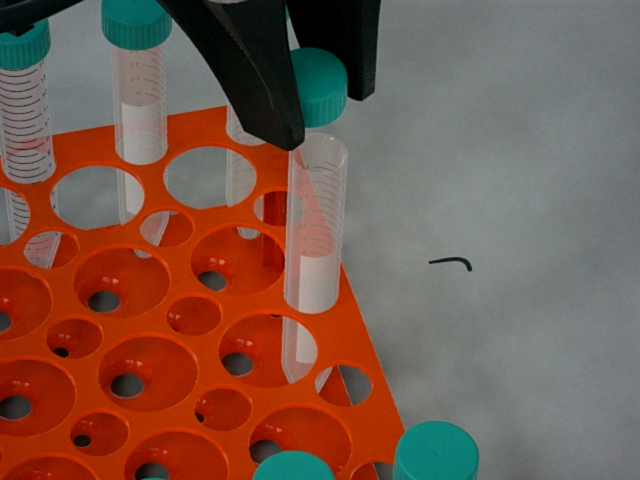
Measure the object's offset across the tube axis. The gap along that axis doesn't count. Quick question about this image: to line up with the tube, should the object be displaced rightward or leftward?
It should be displaced rightward.
